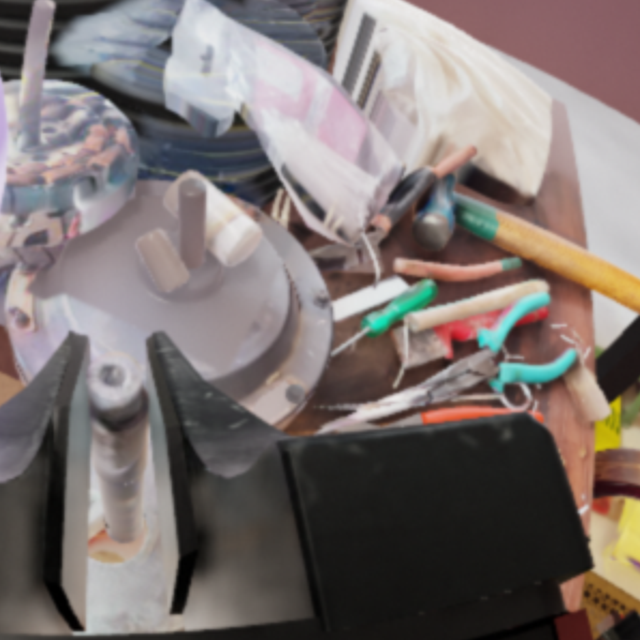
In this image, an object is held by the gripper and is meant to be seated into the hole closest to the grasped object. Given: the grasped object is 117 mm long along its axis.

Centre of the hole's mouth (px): (111, 529)
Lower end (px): (124, 526)
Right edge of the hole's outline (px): (147, 535)
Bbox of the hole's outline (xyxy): [75, 496, 147, 563]
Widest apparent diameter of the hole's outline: 72 px
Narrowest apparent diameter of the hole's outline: 67 px
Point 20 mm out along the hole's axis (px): (113, 514)
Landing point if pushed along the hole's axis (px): (123, 528)
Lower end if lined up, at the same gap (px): (111, 527)
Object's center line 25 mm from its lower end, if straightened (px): (128, 505)

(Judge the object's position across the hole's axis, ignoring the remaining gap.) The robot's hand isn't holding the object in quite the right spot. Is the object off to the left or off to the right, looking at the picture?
It's off to the right.

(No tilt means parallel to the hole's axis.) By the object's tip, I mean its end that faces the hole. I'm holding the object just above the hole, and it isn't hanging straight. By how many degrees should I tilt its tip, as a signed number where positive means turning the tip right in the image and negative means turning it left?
-4°

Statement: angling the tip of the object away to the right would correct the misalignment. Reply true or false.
false

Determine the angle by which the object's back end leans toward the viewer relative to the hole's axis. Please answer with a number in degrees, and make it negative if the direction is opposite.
1

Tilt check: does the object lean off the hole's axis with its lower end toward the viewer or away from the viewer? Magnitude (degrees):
1 deg away
